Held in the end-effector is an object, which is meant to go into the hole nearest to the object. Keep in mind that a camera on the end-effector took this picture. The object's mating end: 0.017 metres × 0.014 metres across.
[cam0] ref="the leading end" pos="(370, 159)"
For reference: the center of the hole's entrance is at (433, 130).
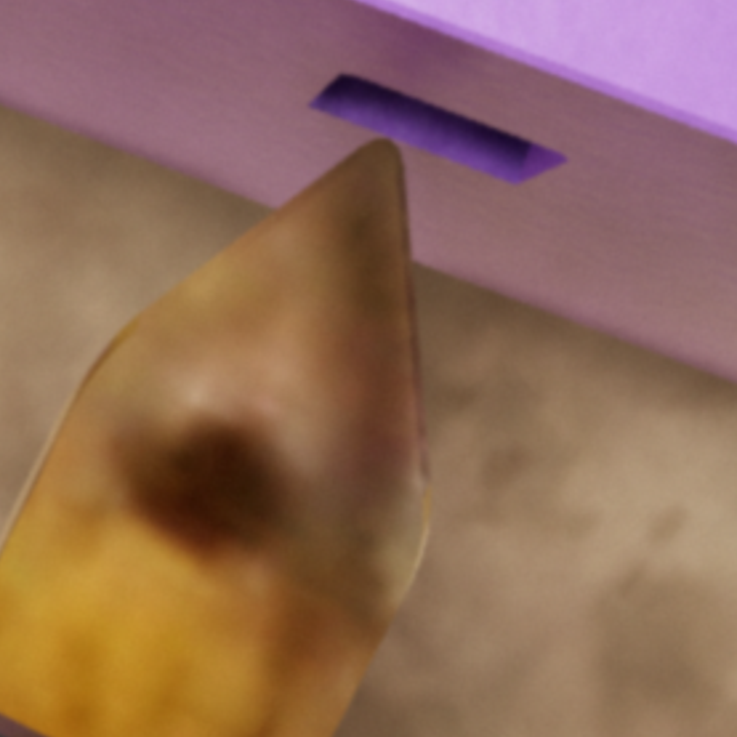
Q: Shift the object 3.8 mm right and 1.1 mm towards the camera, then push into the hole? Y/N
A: No. Swing the object's back end 4.0 degrees right and 7.6 degrees away from the camera, pivoting on its leading end. Then make that move, and slide it straight in.

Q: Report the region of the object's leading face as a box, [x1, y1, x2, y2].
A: [330, 126, 414, 188]

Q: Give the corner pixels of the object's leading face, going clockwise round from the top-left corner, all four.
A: (371, 126), (414, 147), (369, 188), (330, 170)

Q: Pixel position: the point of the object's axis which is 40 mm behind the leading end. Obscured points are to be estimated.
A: (160, 610)

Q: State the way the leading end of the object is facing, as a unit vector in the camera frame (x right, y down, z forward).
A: [0.44, -0.89, 0.14]

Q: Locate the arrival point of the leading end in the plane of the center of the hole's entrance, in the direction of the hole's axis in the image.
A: (386, 117)
